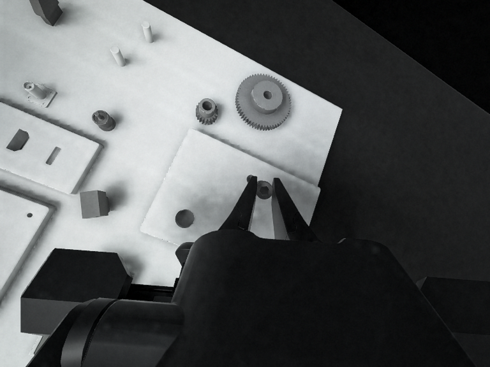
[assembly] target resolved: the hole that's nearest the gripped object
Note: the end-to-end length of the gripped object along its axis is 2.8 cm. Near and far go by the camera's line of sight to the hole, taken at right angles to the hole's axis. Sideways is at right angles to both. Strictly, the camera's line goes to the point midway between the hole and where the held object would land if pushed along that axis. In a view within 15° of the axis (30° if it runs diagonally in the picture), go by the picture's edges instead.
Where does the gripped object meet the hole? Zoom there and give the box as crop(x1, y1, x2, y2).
crop(210, 140, 310, 240)
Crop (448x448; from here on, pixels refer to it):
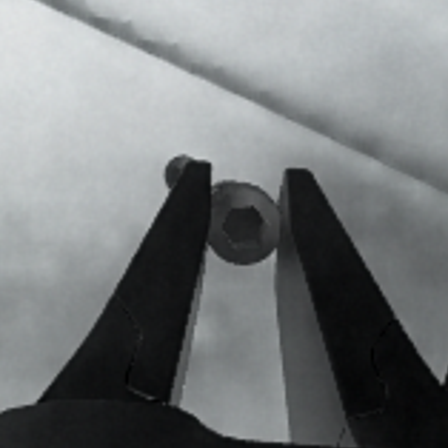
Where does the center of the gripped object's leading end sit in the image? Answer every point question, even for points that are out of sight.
(227, 200)
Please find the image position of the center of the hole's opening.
(184, 175)
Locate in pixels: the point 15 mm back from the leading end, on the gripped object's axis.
(235, 213)
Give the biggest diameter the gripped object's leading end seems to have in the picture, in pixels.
43 px
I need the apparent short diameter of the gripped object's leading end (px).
42 px
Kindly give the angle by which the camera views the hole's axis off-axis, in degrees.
17°
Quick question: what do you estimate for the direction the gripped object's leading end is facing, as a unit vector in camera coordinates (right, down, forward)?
[-0.02, -0.15, 0.99]
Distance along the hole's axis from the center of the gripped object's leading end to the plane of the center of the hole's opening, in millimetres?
30.4 mm
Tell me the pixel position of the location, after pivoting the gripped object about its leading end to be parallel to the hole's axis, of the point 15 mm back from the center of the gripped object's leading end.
(252, 189)
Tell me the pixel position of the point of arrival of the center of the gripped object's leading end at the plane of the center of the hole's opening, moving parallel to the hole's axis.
(187, 217)
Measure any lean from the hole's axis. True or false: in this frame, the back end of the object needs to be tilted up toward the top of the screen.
True
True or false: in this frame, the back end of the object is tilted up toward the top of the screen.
False
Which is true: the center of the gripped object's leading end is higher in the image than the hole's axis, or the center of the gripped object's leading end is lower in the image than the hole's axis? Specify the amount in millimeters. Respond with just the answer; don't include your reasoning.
Lower, 8.6 mm
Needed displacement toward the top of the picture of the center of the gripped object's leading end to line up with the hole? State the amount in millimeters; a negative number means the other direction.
8.6
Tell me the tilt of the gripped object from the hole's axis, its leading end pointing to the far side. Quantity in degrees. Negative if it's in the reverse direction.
18
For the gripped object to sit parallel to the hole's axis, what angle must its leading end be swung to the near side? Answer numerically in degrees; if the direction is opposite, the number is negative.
18
